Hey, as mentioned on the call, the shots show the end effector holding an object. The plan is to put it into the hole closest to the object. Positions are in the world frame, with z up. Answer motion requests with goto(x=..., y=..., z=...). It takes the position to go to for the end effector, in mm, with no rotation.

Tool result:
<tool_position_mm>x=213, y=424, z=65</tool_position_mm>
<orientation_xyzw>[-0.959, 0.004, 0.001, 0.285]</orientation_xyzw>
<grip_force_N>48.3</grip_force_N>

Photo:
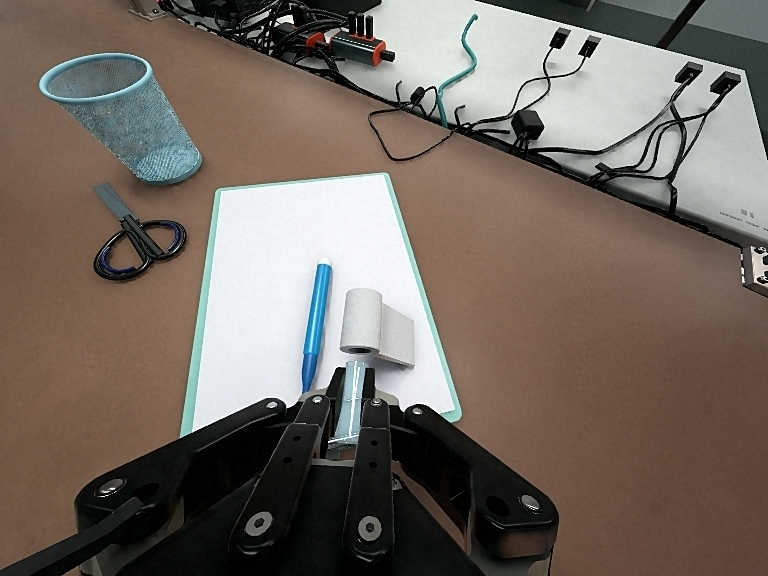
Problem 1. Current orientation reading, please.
[-0.959, 0.004, 0.001, 0.285]
